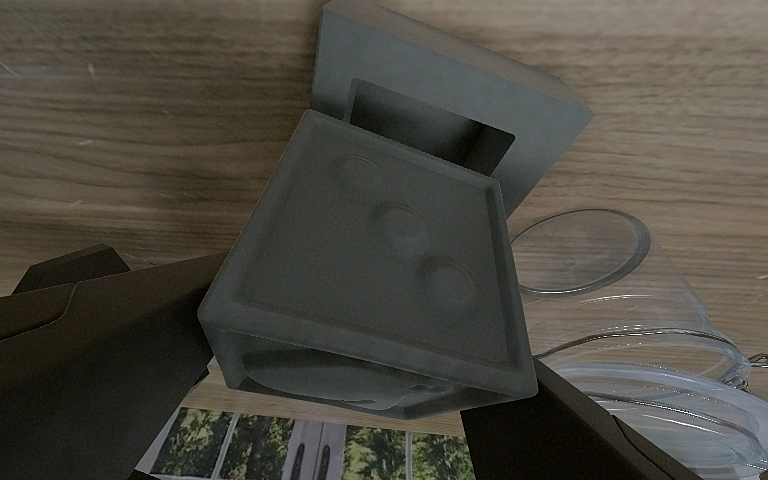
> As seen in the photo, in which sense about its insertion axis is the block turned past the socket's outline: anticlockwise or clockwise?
clockwise
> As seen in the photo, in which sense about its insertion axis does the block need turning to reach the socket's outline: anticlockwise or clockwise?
anticlockwise
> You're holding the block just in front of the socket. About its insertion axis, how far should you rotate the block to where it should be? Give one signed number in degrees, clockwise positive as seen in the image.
-3°
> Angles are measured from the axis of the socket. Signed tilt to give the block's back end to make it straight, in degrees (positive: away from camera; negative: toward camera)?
-6°
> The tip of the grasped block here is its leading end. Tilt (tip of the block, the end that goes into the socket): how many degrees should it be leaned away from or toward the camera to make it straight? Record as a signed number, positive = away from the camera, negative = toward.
6°
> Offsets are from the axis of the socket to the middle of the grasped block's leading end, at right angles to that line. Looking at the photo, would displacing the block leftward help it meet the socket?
No
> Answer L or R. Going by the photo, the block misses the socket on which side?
L
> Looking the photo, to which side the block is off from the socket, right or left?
Left
